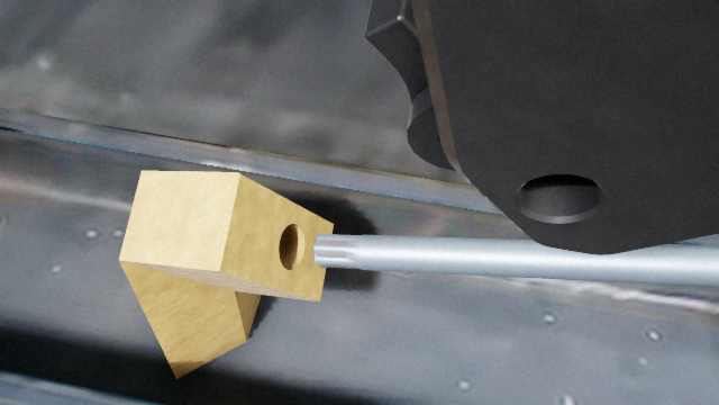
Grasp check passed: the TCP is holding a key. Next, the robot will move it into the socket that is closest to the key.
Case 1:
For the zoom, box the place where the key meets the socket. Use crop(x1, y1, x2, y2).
crop(270, 170, 470, 370)
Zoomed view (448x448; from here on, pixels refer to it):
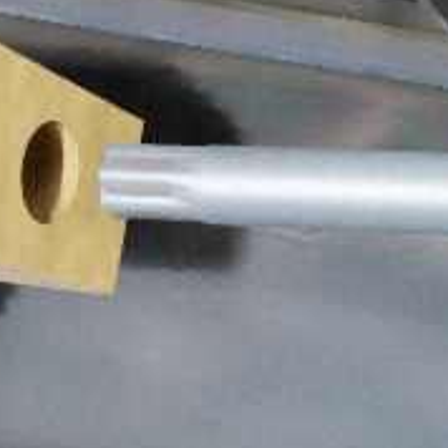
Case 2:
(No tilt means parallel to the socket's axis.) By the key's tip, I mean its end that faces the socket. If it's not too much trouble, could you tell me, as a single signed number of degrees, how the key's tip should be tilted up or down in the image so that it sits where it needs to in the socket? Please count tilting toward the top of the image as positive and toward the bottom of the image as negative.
+2°
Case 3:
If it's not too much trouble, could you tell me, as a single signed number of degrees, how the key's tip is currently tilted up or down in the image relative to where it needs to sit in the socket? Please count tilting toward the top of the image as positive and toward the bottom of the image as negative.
-2°
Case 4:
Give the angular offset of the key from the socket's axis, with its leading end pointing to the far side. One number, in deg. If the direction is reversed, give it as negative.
-12
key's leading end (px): (106, 180)
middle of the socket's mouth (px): (50, 172)
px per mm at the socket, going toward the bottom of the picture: 8.9
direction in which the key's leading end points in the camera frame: [-0.96, -0.02, 0.27]
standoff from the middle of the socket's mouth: 7 mm
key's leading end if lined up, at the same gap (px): (105, 177)
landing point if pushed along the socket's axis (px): (52, 176)
